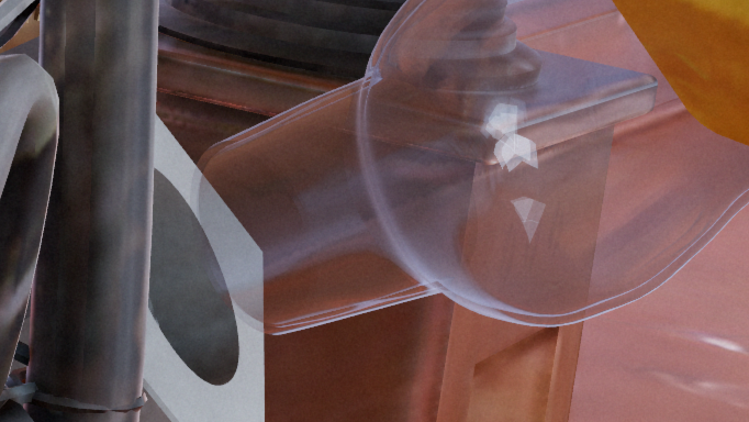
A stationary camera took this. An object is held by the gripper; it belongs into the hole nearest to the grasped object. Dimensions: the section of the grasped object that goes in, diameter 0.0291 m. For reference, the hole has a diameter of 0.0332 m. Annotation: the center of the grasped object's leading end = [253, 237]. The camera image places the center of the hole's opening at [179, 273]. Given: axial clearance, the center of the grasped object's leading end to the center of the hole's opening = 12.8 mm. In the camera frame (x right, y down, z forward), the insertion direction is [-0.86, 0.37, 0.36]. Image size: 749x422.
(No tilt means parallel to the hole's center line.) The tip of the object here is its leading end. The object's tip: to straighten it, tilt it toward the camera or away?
Toward, by 15°.
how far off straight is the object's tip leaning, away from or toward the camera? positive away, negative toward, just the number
+15°
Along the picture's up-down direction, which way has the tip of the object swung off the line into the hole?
Upward
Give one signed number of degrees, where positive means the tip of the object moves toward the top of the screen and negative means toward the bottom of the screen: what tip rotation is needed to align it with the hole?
-3
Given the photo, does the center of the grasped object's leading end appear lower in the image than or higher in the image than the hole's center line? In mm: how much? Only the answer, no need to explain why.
0.6 mm higher
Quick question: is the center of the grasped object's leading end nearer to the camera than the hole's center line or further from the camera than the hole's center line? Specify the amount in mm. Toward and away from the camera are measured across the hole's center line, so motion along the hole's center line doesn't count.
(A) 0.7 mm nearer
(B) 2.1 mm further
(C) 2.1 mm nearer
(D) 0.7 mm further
C
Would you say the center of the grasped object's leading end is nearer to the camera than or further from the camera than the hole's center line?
nearer
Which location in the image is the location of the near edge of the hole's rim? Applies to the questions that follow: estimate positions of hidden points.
[140, 289]
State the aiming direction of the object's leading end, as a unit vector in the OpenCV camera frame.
[-0.76, 0.28, 0.59]
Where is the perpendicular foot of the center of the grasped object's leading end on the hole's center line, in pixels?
[260, 239]
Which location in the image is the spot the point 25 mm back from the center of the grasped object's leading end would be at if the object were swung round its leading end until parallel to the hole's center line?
[415, 168]
